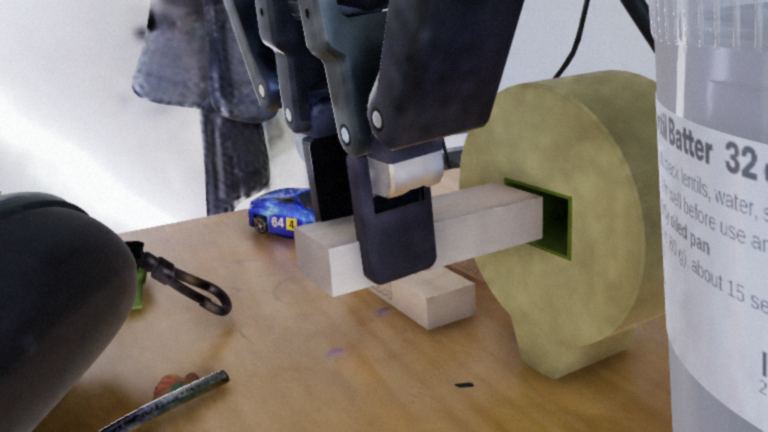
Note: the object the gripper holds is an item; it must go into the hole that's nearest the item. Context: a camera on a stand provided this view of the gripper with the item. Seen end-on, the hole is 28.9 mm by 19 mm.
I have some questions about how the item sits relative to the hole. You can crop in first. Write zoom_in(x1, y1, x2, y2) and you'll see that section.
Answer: zoom_in(320, 30, 670, 380)
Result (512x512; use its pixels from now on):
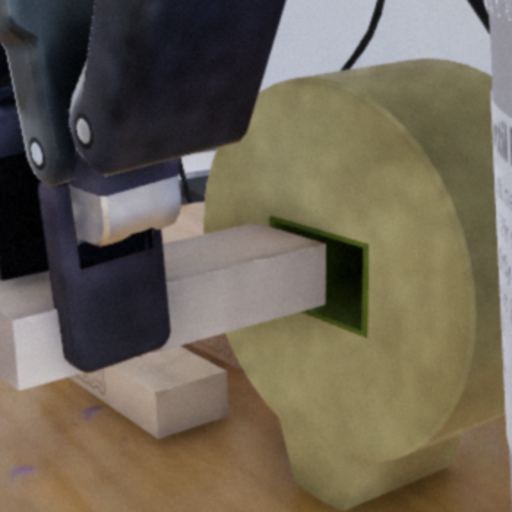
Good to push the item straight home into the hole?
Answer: No. Shift the item 4.2 mm down in the image and 4.2 mm toward the camera. Then guide it straight in.
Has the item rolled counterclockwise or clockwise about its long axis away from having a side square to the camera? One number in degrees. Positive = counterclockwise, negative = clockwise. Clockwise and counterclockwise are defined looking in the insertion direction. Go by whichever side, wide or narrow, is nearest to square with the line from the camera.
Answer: -22
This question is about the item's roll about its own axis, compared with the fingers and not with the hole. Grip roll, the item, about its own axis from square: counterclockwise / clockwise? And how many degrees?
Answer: counterclockwise, 1°
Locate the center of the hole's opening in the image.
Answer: [316, 274]
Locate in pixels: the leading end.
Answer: [290, 262]
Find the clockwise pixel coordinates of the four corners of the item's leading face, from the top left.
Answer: [256, 222], [326, 243], [326, 305], [257, 279]
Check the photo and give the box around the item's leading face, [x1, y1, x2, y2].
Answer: [256, 222, 326, 305]
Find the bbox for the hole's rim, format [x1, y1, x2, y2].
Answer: [274, 221, 362, 331]
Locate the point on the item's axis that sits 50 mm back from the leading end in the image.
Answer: [102, 309]
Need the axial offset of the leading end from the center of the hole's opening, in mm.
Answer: 3.0 mm
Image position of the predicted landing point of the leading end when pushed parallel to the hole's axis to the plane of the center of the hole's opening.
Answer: [300, 259]
